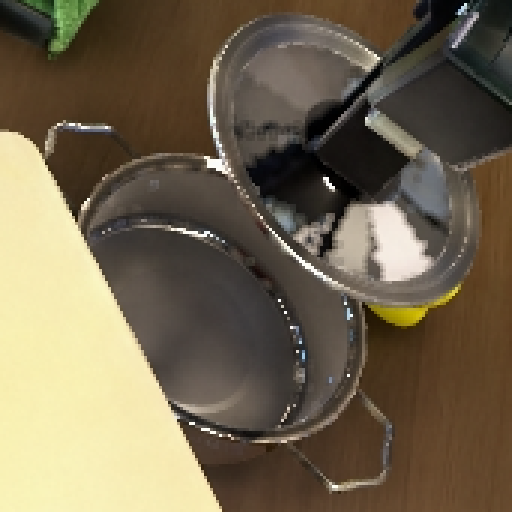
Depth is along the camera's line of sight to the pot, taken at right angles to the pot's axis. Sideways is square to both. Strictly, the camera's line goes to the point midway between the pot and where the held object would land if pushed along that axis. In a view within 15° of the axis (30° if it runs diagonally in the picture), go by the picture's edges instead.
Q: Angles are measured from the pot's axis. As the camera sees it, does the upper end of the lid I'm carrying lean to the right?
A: Yes
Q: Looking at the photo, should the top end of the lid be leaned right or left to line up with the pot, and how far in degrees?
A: Left, 6.0°
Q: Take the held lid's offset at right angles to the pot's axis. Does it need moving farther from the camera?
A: No.
